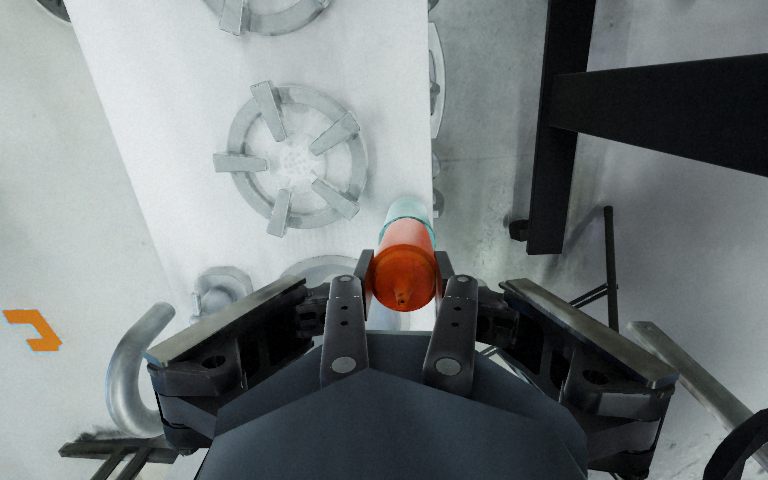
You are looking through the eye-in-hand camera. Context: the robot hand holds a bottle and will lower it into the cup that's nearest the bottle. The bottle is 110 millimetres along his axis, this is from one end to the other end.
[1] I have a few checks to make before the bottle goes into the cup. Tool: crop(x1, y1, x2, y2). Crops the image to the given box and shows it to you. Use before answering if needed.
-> crop(260, 130, 580, 450)
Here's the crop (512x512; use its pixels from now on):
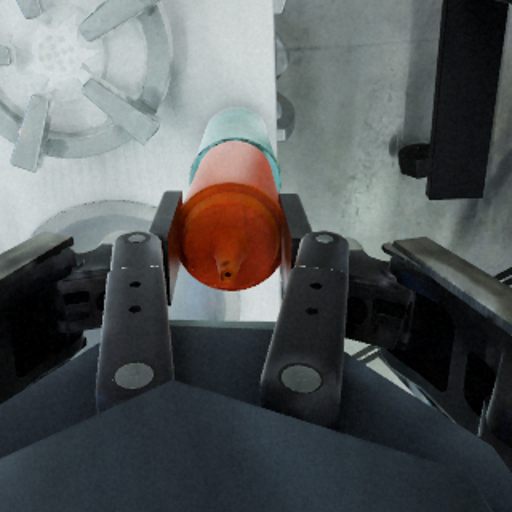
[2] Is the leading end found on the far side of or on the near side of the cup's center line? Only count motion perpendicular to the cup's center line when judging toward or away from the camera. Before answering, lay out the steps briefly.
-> Leading end at x=234, y=177, cup at x=234, y=181
Gap along the axis ≈ 26.7 mm
Pushed straight in, it lands at x=235, y=156
Its miss has a component of 25.9 px to the near side
Scale that way ≈ 1.83 px/mm
Offset = 25.9 / 1.83 = 14.2 mm
Answer: Near side
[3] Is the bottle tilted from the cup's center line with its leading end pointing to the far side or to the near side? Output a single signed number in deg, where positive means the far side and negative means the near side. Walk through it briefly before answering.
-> If it were straight, the bottle would be seen about 24° from end-on
It's seen about 13° from end-on
Its rear end leans 24 - 13 = 11° to the near side, so its leading end points to the far side
Answer: +11
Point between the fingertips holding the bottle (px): x=230, y=221
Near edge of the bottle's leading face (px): x=235, y=140
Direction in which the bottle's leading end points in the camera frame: [0.08, -0.22, 0.97]
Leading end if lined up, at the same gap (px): x=234, y=205
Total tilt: 11°
